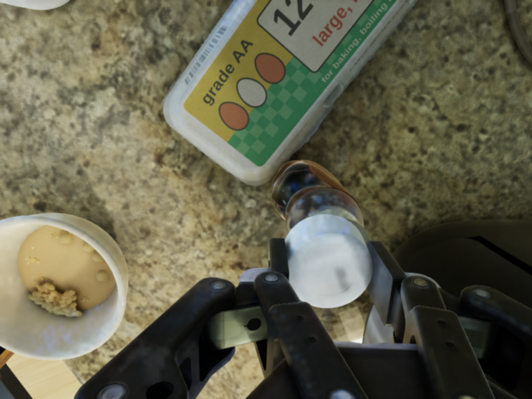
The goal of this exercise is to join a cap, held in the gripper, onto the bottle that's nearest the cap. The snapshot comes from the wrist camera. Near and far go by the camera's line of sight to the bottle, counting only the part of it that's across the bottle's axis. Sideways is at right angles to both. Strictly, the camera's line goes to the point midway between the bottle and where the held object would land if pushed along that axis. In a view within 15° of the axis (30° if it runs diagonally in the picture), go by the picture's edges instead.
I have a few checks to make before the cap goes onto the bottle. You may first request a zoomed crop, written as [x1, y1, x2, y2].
[200, 170, 390, 360]
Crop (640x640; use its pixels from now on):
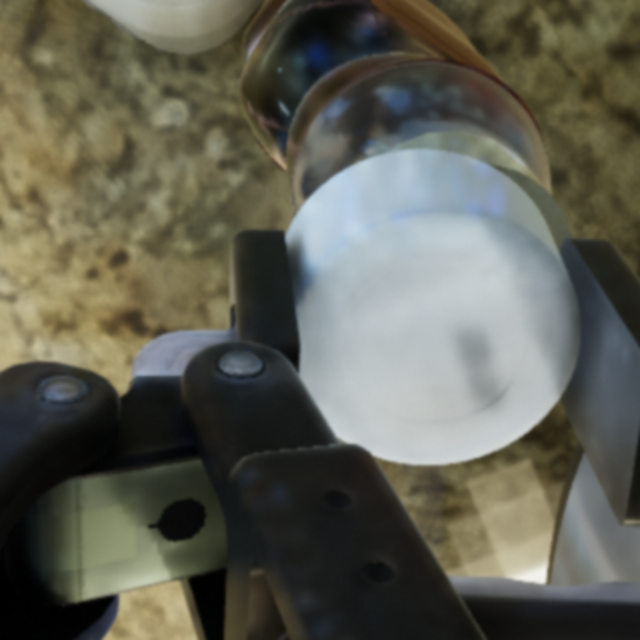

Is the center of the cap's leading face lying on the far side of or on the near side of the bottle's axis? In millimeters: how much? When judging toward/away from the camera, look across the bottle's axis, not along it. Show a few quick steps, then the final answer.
Leading end at [415, 278], bottle at [466, 265]
Gap along the axis ≈ 15.9 mm
Pushed straight on, it lands at [395, 235]
Its miss has a component of 58.5 px to the near side
Scale that way ≈ 5.63 px/mm
Offset = 58.5 / 5.63 = 10.4 mm
So: near side, 10.4 mm

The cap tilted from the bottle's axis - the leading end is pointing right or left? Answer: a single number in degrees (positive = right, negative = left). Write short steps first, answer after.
Leading end at [415, 278]
10 mm back along its center line: [424, 310]
If it were straight, that would be at [429, 309]
The difference has a component of 5.6 px left
At about 7.18 px/mm, that's 5.6 / 7.18 = 0.8 mm
Its tail end leans asin(0.8 / 10) = 5° that way, so its leading end points right
So: 5

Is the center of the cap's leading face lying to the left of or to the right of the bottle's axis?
left

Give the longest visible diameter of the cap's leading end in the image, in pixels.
280 px

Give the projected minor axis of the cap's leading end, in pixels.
248 px

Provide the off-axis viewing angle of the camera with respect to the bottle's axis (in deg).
28 degrees

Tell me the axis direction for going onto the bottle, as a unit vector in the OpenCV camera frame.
[-0.04, -0.29, 0.96]

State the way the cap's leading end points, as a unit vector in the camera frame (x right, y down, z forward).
[0.03, -0.31, 0.95]

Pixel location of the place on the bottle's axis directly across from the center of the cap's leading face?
[491, 310]
